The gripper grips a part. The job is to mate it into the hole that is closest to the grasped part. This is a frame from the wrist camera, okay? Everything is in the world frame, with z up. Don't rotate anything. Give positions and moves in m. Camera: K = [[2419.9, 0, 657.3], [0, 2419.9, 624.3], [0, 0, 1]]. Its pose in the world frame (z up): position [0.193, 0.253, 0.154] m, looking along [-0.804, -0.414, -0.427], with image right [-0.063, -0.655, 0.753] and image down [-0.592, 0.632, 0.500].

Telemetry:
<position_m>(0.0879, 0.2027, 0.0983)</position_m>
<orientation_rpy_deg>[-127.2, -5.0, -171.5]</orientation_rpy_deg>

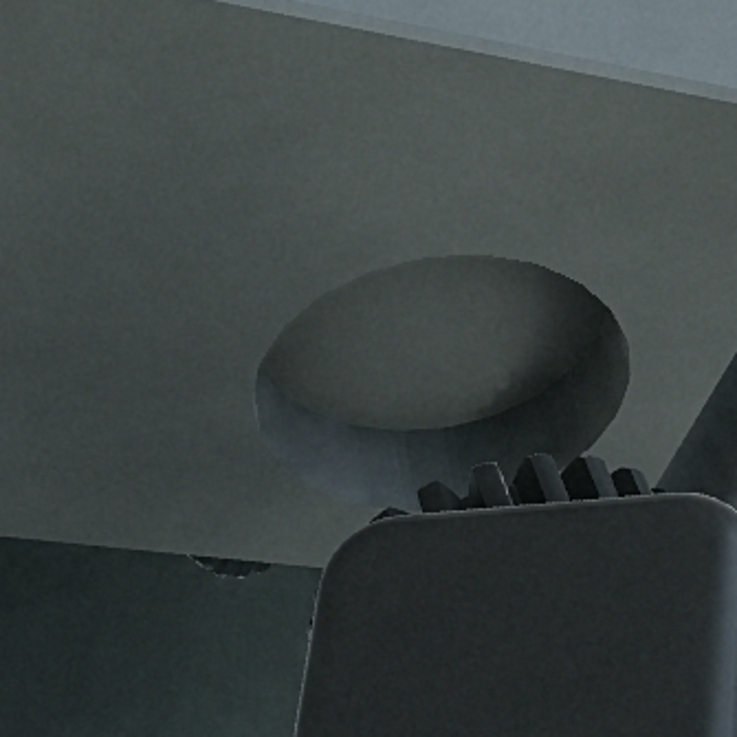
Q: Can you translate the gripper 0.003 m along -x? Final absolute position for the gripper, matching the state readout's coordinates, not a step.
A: (0.0849, 0.2027, 0.0983)
